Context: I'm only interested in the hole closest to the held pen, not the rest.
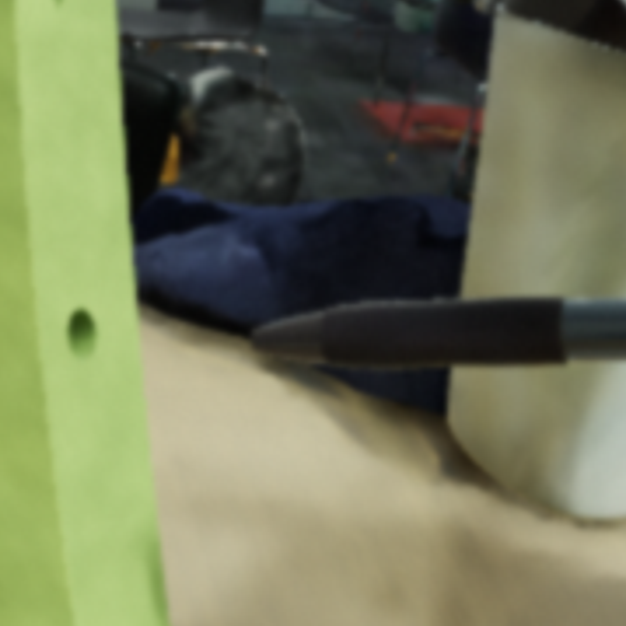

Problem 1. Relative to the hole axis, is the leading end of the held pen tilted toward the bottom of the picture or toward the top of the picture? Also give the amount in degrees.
0°

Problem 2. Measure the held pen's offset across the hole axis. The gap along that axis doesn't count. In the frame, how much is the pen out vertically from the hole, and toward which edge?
2.8 mm, toward the bottom edge

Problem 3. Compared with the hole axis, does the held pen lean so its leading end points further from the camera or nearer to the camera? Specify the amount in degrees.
0°
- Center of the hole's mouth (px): [82, 334]
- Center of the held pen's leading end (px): [253, 340]
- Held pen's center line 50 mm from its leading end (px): [546, 331]
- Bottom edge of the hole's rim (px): [83, 361]
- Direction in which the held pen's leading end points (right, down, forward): [-0.95, -0.02, 0.32]
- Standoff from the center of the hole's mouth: 34.1 mm
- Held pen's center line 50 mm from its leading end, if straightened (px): [546, 331]
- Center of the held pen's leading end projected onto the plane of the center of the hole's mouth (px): [85, 350]
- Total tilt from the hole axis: 0°
